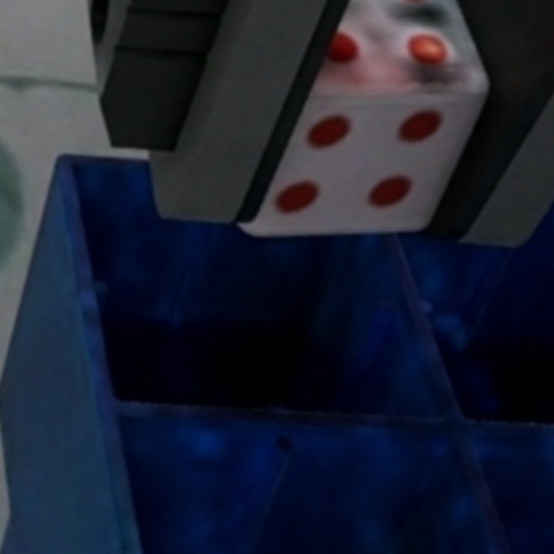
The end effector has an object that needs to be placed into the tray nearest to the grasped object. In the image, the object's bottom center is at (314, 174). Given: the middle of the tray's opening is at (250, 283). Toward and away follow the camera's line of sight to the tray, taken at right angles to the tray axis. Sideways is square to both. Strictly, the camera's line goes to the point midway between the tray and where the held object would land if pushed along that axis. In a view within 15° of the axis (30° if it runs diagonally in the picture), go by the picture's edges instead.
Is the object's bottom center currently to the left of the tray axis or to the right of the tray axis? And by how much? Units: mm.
Right, 1.9 mm
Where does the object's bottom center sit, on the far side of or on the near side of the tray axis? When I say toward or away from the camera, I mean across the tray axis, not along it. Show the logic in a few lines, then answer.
Bottom at (314, 174), tray at (250, 283)
Gap along the axis ≈ 17.8 mm
Pushed straight in, it lands at (260, 320)
Its miss has a component of 31.3 px to the near side
Scale that way ≈ 7.78 px/mm
Offset = 31.3 / 7.78 = 4.0 mm
Final answer: Near side
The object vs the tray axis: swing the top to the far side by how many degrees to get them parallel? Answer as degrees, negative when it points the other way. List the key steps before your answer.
Bottom at (314, 174)
10 mm back along its center line: (349, 84)
If it were straight, that would be at (348, 83)
The difference has a component of 0.3 px to the near side
At about 7.64 px/mm, that's 0.3 / 7.64 = 0.0 mm
Its top leans asin(0.0 / 10) = 0° that way
Final answer: 0
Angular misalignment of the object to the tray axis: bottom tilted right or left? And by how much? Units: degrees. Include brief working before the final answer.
Bottom at (314, 174)
10 mm back along its center line: (349, 84)
If it were straight, that would be at (348, 83)
The difference has a component of 1.1 px right
At about 13.03 px/mm, that's 1.1 / 13.03 = 0.1 mm
Its top leans asin(0.1 / 10) = 1° that way, so its bottom points left
Final answer: Left, 1°
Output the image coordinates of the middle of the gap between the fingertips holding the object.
(342, 88)
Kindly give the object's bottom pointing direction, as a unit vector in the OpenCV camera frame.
[-0.13, 0.75, 0.65]
